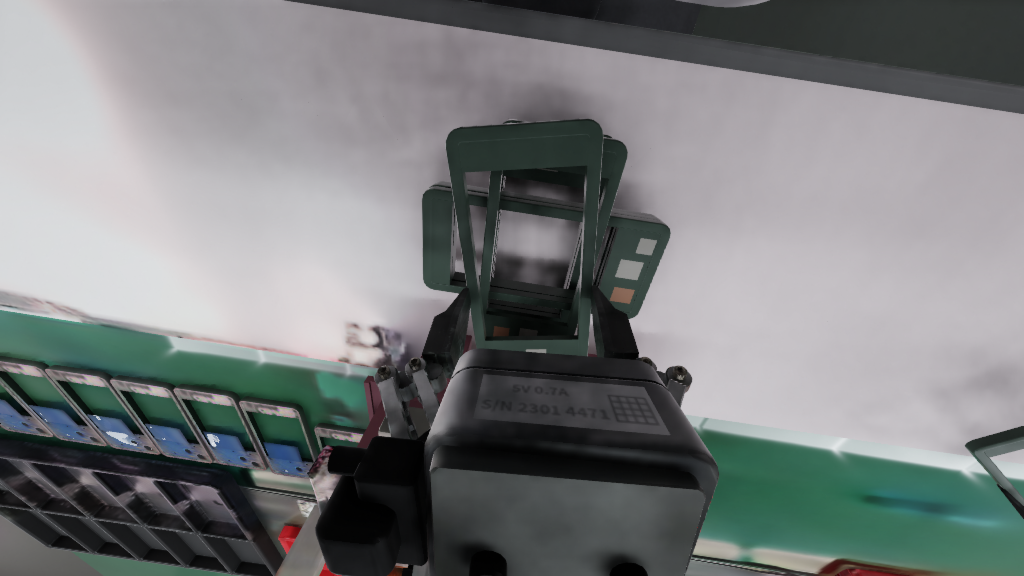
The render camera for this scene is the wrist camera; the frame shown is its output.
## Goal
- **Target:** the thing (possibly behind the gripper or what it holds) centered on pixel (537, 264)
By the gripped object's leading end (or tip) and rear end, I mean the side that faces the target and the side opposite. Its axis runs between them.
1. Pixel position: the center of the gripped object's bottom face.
(528, 272)
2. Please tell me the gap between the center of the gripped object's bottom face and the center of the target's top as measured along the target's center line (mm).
21.4
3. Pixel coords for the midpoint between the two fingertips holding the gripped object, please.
(529, 285)
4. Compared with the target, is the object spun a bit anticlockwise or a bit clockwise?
anticlockwise
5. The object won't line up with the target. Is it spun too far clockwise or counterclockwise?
It's spun 11° too far counterclockwise.
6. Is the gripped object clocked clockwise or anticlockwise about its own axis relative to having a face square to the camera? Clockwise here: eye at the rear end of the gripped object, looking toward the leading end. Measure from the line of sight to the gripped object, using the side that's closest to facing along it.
anticlockwise
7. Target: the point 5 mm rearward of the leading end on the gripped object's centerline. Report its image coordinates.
(528, 276)
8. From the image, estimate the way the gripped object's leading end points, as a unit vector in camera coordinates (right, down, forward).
[0.06, -0.50, 0.86]
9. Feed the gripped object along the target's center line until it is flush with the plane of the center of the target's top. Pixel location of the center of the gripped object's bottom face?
(529, 257)
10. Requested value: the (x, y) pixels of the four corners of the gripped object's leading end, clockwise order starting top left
(445, 127), (602, 116), (584, 370), (481, 371)
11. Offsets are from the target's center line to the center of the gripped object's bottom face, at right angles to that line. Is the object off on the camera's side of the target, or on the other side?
the camera's side
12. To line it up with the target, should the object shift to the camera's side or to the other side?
the other side
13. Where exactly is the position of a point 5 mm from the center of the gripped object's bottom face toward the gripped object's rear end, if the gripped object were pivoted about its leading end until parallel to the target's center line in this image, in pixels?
(528, 276)
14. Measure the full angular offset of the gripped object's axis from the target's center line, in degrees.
1
